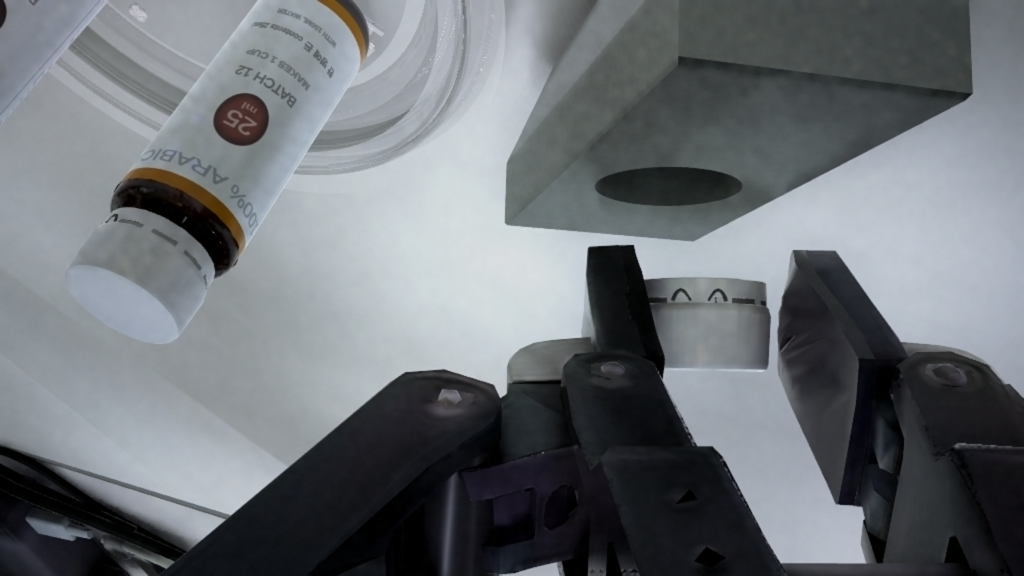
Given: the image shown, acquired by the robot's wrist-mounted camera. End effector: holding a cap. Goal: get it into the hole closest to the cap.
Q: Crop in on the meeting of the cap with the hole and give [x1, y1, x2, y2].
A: [550, 100, 880, 430]
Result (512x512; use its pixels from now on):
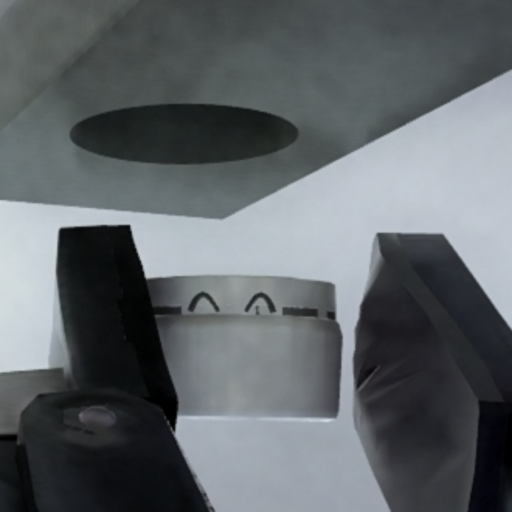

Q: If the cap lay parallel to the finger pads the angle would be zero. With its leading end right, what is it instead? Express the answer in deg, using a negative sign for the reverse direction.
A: +1

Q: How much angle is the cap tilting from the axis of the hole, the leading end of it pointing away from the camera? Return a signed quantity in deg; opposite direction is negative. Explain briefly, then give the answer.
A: Leading end at (229, 283)
10 mm back along its center line: (229, 383)
If it were straight, that would be at (229, 382)
The difference has a component of 1.3 px away from the camera
At about 1.28 px/mm, that's 1.3 / 1.28 = 1.0 mm
Its tail end leans asin(1.0 / 10) = 6° that way, so its leading end points toward the camera
Answer: -6

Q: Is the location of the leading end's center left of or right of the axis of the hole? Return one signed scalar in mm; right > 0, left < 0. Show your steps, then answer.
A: Leading end at (229, 283), hole at (182, 135)
Gap along the axis ≈ 15.5 mm
Pushed straight in, it lands at (230, 133)
Its miss has a component of 47.2 px right
Scale that way ≈ 9.91 px/mm
Offset = 47.2 / 9.91 = 4.8 mm
Answer: +4.8

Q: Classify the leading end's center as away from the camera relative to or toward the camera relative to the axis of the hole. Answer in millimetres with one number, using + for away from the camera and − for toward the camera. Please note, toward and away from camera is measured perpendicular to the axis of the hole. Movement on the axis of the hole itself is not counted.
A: -0.6

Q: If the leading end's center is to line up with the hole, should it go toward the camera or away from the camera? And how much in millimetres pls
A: away, 0.6 mm

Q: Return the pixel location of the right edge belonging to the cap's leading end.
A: (335, 284)

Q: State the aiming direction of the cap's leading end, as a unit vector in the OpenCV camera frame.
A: [0.02, -1.00, 0.07]

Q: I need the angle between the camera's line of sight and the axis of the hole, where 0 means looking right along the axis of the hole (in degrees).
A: 75°
